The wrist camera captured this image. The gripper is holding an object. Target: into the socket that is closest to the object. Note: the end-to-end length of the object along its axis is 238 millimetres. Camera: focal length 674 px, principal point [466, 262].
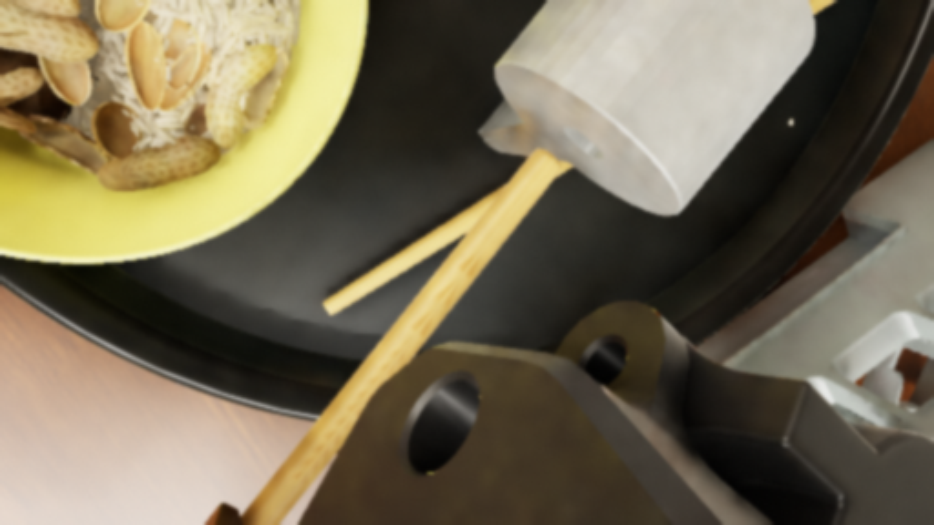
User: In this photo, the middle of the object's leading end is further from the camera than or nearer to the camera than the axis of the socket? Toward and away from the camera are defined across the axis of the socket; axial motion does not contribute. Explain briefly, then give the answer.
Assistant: Leading end at [550, 156], socket at [583, 143]
Gap along the axis ≈ 5.6 mm
Pushed straight in, it lands at [567, 136]
Its miss has a component of 4.7 px further from the camera
Scale that way ≈ 1.16 px/mm
Offset = 4.7 / 1.16 = 4.1 mm
Answer: Further
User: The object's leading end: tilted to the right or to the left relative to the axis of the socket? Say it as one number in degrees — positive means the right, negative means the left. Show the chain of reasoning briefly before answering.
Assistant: Leading end at [550, 156]
50 mm back along its center line: [405, 337]
If it were straight, that would be at [404, 336]
The difference has a component of 1.7 px to the right
At about 4.65 px/mm, that's 1.7 / 4.65 = 0.4 mm
Its back end leans asin(0.4 / 50) = 0° that way
Answer: 0
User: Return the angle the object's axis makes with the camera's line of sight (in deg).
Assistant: 78
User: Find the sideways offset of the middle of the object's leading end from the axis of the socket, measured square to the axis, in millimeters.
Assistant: 5.5
